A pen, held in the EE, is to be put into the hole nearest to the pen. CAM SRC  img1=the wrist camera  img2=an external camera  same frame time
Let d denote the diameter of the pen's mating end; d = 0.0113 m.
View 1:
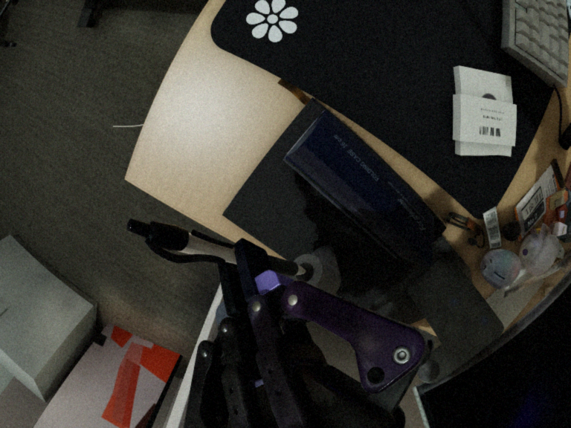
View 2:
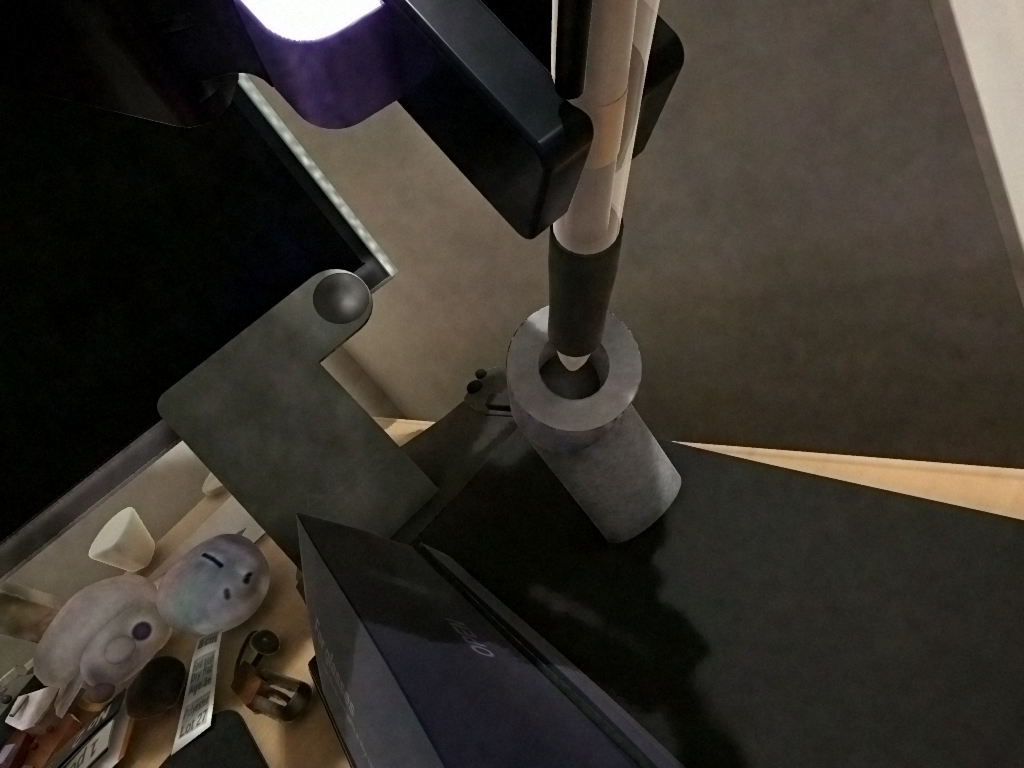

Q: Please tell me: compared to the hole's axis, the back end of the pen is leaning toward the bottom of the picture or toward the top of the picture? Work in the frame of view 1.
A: down
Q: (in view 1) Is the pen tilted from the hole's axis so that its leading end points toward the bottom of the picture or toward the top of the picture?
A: up
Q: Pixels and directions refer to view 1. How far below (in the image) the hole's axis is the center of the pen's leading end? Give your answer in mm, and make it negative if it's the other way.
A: 0
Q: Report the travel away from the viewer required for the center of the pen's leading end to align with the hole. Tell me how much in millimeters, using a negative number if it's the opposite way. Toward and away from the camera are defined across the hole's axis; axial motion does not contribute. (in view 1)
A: 0
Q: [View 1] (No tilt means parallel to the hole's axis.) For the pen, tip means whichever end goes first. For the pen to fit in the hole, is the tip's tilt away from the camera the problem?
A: Yes
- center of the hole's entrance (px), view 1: (304, 272)
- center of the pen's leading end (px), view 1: (303, 271)
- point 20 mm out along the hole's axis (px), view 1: (291, 266)
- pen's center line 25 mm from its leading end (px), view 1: (286, 267)
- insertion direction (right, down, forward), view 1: [0.55, 0.40, 0.73]
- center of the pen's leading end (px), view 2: (572, 363)
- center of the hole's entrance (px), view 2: (573, 364)
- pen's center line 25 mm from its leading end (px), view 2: (576, 316)
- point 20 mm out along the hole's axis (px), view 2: (581, 339)
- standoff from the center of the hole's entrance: 2 mm
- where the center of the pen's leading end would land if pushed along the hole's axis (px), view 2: (572, 366)
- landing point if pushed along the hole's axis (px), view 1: (305, 272)
